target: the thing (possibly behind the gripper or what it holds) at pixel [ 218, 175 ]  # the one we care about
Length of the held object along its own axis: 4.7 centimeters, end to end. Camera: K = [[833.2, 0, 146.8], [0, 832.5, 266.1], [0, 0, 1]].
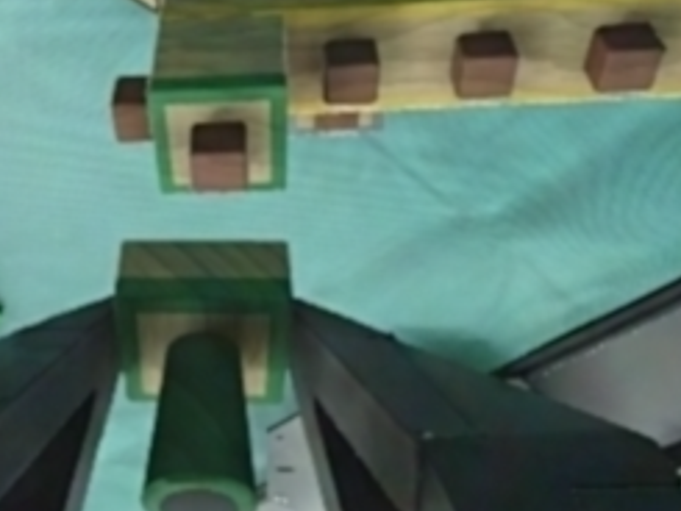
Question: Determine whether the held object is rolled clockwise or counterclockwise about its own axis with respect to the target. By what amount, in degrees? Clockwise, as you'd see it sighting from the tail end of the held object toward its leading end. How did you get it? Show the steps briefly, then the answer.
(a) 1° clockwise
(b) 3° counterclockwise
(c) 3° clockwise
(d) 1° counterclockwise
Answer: Across its leading end, its midline runs from (126, 293) to (285, 294)
Matched to the target, that would run from (126, 296) to (285, 291)
So it's rolled about 3° clockwise
Answer: c
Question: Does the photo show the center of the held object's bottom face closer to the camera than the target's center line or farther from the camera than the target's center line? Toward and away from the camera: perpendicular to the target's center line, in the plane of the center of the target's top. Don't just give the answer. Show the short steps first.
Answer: Leading end at (204, 294), target at (218, 175)
Gap along the axis ≈ 34.4 mm
Pushed straight on, it lands at (210, 181)
Its miss has a component of 6.6 px farther from the camera
Scale that way ≈ 3.41 px/mm
Offset = 6.6 / 3.41 = 1.9 mm
Answer: farther
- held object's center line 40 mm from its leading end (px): (200, 470)
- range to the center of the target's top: 19.0 cm
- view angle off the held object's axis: 47°
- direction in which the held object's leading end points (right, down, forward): [0.07, -0.71, 0.71]
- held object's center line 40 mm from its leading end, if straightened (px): (195, 473)
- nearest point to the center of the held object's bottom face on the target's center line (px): (213, 287)
